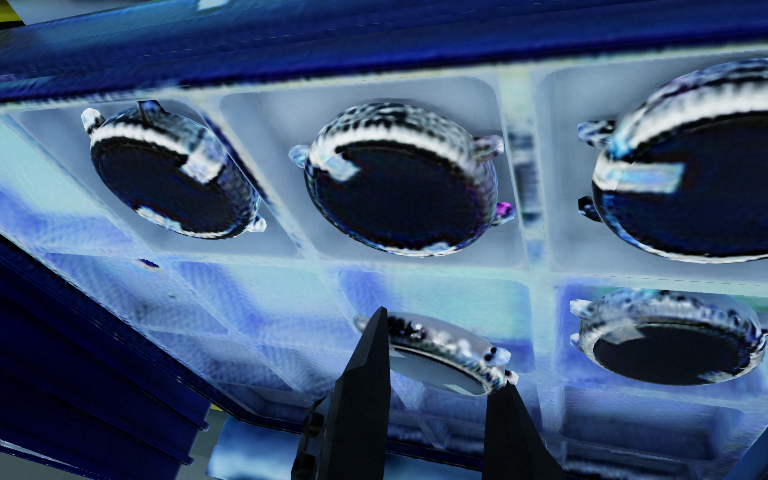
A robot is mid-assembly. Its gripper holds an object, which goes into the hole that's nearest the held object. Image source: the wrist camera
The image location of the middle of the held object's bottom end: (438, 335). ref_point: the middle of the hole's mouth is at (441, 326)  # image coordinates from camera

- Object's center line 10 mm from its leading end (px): (429, 365)
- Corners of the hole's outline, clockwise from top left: (328, 268), (530, 282), (537, 376), (382, 355)
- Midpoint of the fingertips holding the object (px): (438, 342)
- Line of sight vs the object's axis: 74 degrees
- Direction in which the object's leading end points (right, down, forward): [0.34, -0.85, 0.41]
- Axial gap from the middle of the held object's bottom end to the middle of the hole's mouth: 3.7 mm

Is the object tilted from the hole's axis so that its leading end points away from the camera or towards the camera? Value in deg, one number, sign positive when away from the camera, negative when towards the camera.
-8

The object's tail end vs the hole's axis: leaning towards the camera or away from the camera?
Away
